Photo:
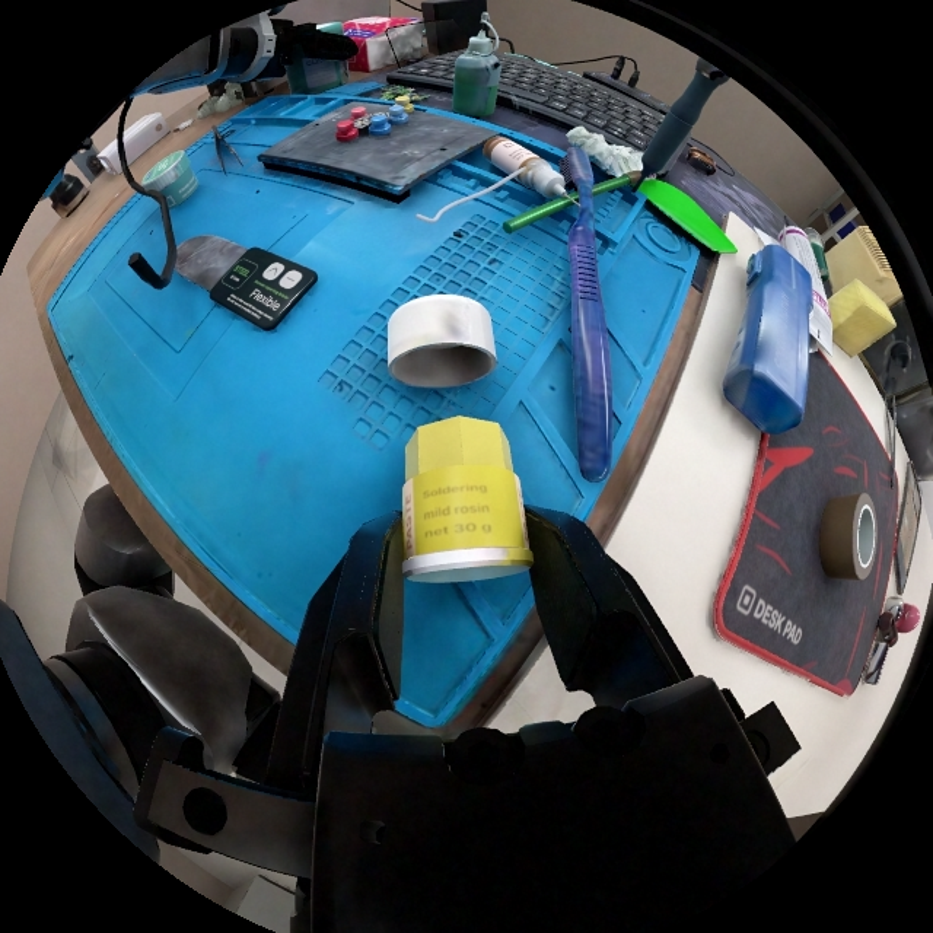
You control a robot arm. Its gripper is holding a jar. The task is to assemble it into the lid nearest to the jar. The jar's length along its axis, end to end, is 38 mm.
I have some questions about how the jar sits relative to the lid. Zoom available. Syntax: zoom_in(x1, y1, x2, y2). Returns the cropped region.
zoom_in(200, 210, 620, 630)
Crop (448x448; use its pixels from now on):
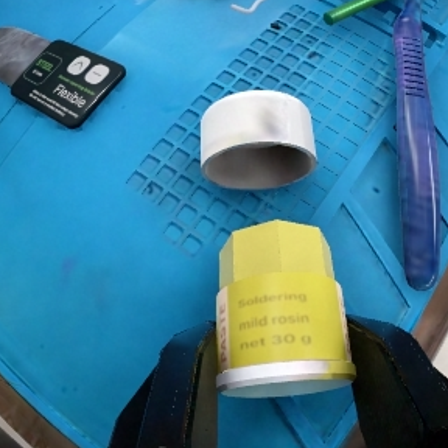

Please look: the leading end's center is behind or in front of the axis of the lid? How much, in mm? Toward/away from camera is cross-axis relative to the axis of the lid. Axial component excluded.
In front, 1 mm

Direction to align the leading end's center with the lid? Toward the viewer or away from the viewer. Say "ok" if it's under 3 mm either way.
ok

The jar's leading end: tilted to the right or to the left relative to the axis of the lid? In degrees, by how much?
0°

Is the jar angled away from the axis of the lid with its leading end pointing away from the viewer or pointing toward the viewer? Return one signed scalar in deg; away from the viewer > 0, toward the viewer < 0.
+16

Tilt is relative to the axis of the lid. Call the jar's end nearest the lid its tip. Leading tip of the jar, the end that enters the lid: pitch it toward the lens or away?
Toward the lens
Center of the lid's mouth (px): (259, 169)
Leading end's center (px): (274, 249)
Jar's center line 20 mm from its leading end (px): (280, 319)
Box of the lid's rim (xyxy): [205, 143, 312, 188]
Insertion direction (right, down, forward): [-0.09, -0.99, 0.14]
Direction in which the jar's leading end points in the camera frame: [-0.09, -0.91, 0.41]
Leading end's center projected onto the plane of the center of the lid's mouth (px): (267, 166)
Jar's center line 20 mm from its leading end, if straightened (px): (281, 322)
